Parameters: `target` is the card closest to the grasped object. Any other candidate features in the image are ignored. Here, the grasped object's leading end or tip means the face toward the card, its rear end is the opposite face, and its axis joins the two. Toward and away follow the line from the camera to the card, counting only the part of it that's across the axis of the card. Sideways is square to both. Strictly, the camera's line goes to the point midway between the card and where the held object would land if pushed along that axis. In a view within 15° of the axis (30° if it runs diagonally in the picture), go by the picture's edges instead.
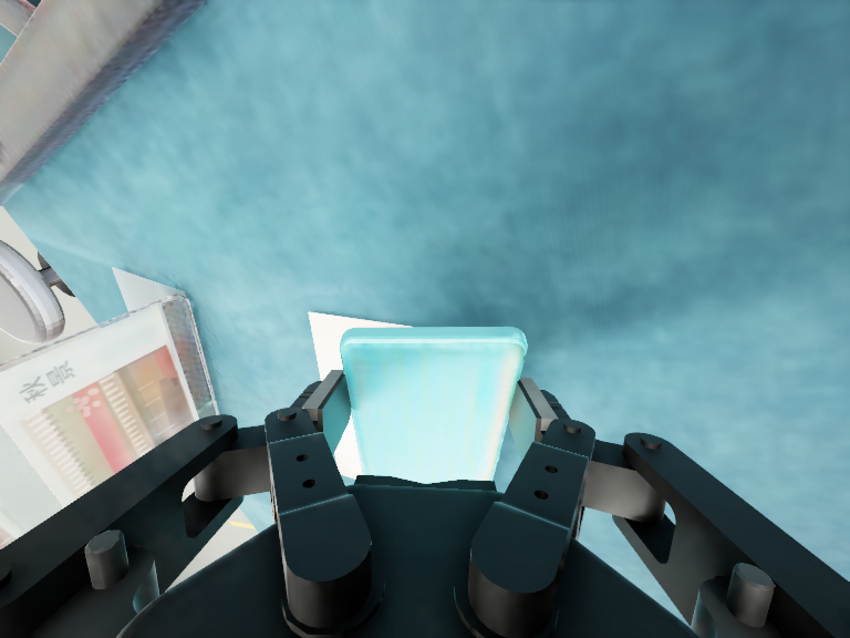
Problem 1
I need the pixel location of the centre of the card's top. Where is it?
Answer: (388, 420)
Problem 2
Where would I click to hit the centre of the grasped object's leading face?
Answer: (425, 439)
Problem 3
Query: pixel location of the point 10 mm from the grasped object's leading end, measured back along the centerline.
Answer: (424, 458)
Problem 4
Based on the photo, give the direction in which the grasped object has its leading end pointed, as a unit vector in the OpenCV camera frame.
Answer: [0.04, -0.68, 0.73]
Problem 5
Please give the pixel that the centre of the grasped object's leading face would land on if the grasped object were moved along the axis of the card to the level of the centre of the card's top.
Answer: (442, 402)
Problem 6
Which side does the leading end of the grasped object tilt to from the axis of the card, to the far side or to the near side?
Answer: Near side
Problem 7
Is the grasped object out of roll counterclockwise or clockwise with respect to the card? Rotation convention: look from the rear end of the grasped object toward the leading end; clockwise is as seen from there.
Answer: Clockwise
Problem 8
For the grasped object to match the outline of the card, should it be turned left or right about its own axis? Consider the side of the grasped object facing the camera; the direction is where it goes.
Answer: Left
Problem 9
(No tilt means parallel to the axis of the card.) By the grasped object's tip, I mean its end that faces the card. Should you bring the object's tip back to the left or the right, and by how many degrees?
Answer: The right, 21°
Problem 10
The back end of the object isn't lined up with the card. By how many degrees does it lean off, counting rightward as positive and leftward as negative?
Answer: +21°
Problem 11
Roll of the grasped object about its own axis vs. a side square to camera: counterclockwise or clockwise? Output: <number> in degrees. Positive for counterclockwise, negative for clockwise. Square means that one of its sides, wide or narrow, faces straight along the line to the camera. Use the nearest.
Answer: 1
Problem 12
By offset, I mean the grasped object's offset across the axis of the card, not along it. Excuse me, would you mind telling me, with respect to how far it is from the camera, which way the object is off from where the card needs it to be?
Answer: Too near the camera
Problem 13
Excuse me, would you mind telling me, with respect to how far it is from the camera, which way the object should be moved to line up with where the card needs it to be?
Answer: Farther from the camera
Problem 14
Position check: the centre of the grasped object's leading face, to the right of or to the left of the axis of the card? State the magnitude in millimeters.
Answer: Right, 22.7 mm
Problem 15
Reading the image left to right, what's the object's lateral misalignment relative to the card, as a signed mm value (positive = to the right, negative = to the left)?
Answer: +22.7 mm
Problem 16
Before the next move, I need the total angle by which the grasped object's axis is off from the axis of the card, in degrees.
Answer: 21 degrees
